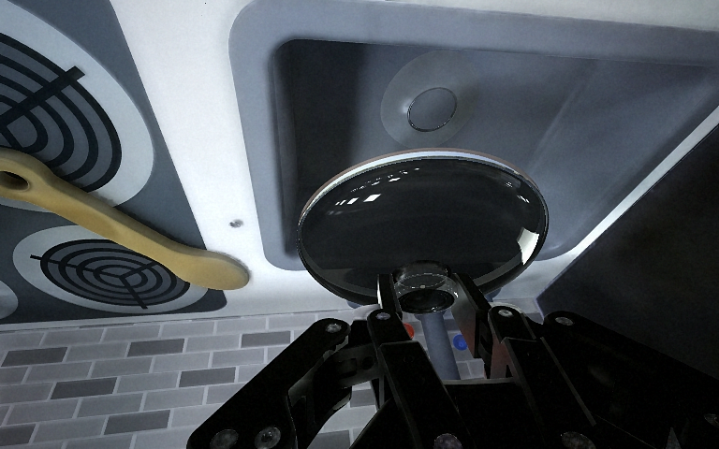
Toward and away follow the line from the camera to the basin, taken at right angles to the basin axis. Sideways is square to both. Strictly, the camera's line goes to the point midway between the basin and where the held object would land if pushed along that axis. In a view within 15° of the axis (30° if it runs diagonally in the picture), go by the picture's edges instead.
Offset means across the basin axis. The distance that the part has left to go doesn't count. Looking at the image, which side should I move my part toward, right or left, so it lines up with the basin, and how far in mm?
Right, 37.0 mm
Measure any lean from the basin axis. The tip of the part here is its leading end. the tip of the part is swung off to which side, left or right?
right
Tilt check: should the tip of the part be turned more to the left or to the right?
left
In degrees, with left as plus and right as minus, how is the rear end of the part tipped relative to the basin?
+7°
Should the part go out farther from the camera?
Yes
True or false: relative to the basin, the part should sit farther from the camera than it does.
True
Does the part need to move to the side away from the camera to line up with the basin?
Yes
